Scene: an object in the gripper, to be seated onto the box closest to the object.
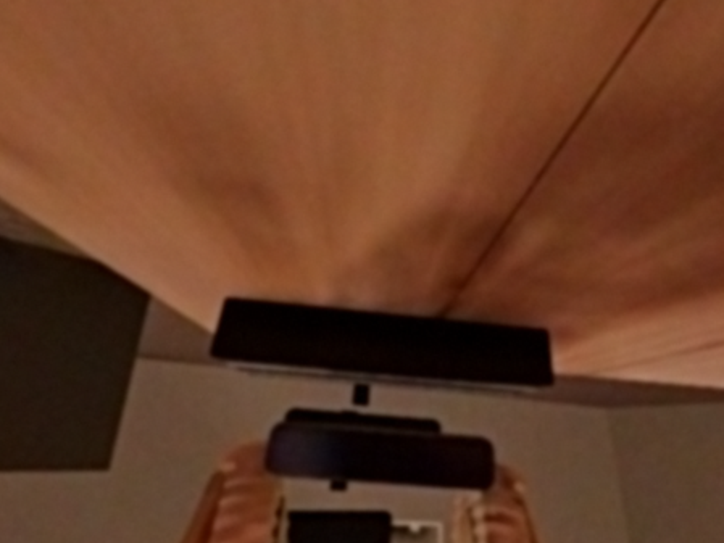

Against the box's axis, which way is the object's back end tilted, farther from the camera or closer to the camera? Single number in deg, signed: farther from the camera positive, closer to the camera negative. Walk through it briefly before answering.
If it were straight, the object would be seen about 90° from end-on
It's seen about 89° from end-on
Its back end leans 90 - 89 = 1° closer to the camera, so its leading end points farther from the camera
=> -1
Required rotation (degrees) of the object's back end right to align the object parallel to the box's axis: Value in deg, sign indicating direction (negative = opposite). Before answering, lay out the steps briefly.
Leading end at (381, 429)
10 mm back along its center line: (379, 455)
If it were straight, that would be at (379, 455)
The difference has a component of 0.2 px left
At about 2.38 px/mm, that's 0.2 / 2.38 = 0.1 mm
Its back end leans asin(0.1 / 10) = 1° that way, so its leading end points right
=> +1
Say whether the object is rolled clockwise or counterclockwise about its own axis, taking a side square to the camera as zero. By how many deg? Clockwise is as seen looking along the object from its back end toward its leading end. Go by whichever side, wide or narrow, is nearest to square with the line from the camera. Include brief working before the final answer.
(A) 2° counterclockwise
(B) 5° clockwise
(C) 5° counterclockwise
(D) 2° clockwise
Across its leading end, its midline runs from (290, 422) to (467, 436)
Square to the camera, that would run from (291, 422) to (469, 436)
So it's rolled about 5° clockwise
=> B
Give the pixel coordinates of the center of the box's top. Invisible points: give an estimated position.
(385, 380)
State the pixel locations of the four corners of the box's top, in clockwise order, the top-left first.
(207, 357), (555, 386), (505, 397), (248, 376)
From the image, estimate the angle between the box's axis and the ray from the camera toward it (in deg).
82°
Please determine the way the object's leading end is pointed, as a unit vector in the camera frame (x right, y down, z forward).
[0.07, -0.93, 0.37]
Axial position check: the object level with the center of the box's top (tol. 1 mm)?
no
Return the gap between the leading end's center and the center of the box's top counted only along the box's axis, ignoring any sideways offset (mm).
25.5 mm
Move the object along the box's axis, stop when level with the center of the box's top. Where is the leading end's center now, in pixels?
(385, 370)
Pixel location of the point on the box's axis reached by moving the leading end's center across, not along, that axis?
(381, 429)
